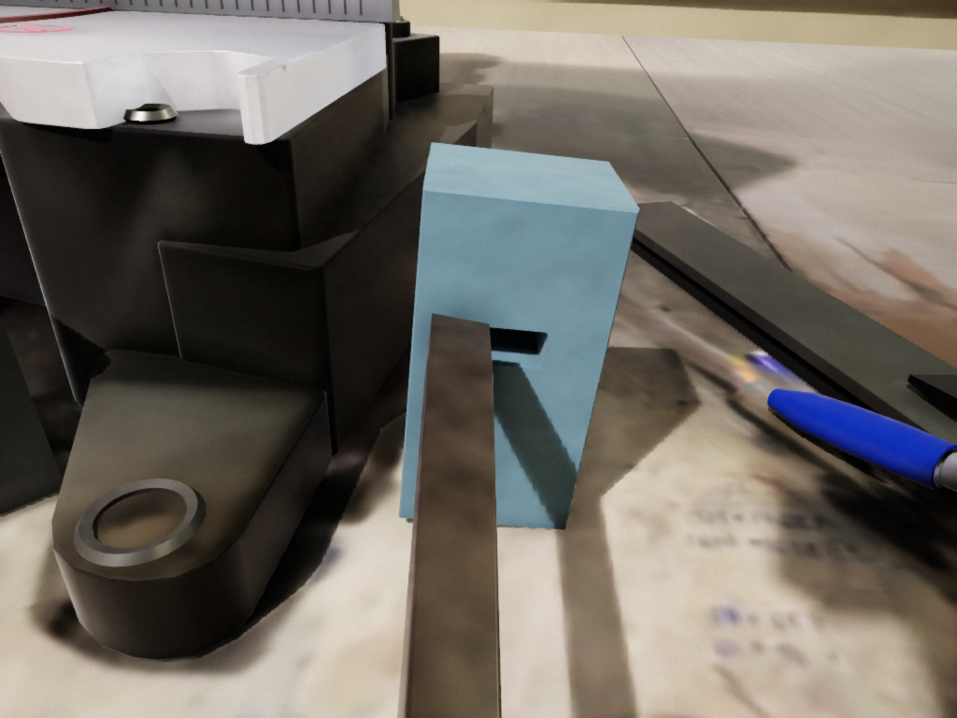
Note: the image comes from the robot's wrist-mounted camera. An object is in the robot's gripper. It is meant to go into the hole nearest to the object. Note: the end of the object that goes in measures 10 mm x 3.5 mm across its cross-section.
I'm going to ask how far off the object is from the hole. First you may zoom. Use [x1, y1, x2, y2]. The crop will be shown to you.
[290, 130, 580, 420]
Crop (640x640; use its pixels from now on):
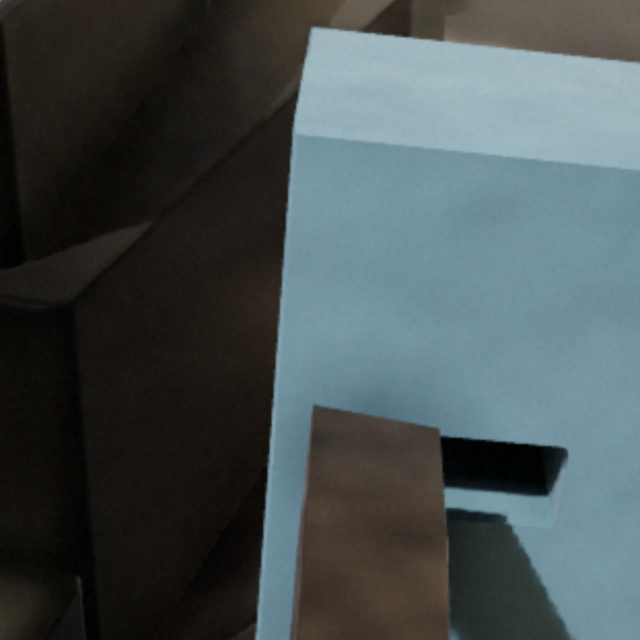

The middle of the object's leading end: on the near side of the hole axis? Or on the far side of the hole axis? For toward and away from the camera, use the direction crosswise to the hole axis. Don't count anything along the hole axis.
Near side

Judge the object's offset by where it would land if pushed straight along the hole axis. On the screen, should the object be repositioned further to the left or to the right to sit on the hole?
It should be repositioned further to the right.

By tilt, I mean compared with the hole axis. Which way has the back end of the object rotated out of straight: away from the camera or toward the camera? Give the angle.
Away from the camera, 5°

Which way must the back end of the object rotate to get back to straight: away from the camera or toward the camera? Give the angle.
Toward the camera, 5°

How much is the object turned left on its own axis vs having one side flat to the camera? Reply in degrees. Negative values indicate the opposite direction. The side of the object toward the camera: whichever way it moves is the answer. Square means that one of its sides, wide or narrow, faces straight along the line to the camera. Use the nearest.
-10

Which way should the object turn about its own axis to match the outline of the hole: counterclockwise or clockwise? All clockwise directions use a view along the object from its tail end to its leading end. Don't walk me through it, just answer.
Counterclockwise

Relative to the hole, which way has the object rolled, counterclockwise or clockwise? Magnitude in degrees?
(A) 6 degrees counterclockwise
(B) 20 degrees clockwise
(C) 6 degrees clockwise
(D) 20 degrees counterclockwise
C
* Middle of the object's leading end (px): (376, 419)
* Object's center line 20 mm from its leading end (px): (371, 576)
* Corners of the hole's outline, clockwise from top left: (398, 431), (569, 447), (555, 528), (388, 513)
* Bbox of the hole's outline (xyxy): [388, 431, 569, 528]
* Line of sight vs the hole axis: 29 degrees
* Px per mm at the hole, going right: 11.8
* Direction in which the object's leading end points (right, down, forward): [0.00, -0.57, 0.82]
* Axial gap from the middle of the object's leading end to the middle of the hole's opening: 6.9 mm
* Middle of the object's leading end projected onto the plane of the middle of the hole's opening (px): (376, 380)
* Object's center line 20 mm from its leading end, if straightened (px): (373, 557)
